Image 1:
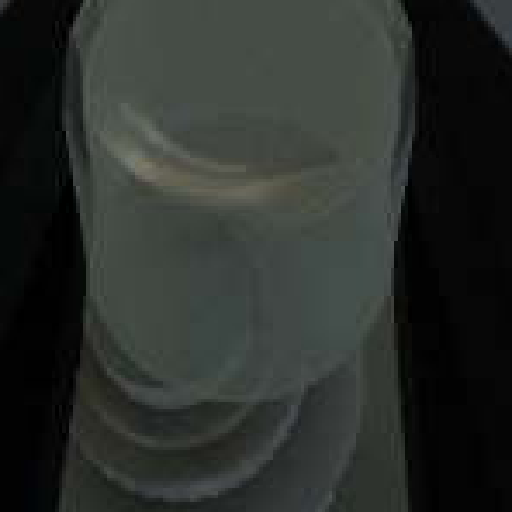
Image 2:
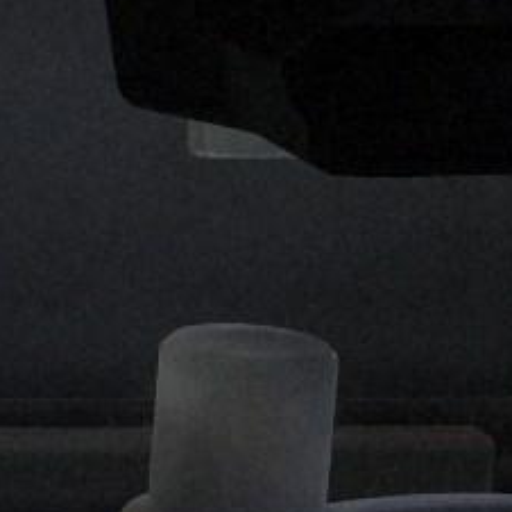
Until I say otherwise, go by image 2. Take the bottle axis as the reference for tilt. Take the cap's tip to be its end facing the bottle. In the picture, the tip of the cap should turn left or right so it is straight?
left

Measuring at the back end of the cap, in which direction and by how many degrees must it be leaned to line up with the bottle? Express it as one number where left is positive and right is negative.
-5°

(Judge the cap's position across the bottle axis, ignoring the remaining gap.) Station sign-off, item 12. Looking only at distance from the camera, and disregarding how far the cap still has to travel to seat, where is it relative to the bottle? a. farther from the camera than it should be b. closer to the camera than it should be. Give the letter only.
a

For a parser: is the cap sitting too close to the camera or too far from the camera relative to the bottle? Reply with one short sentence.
It is too far from the camera.

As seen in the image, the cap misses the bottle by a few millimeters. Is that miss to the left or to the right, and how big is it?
To the right, 5 mm

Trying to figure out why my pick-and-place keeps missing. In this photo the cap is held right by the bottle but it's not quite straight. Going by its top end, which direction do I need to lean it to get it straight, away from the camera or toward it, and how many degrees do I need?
Toward the camera, 10°
